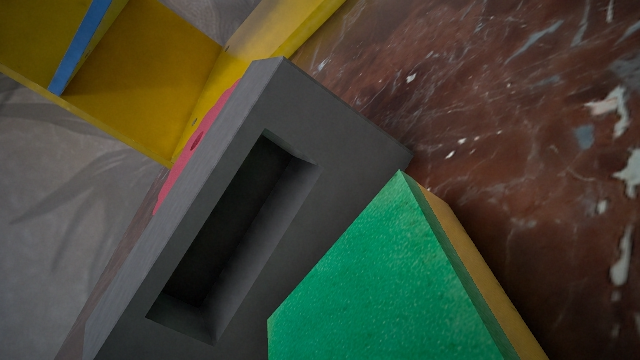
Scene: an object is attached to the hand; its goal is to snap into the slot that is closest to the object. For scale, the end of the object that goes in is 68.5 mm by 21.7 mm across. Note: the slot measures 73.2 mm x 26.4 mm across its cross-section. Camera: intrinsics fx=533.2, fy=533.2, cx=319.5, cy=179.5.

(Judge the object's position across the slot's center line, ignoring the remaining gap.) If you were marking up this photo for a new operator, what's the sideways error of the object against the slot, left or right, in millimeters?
Right, 33.3 mm

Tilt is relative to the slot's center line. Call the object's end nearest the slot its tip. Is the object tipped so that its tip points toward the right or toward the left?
Its tip points toward the right.

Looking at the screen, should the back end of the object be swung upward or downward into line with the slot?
upward

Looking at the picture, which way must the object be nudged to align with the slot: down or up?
Up

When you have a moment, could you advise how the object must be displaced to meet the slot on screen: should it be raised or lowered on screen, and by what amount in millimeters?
Raised, 5.7 mm
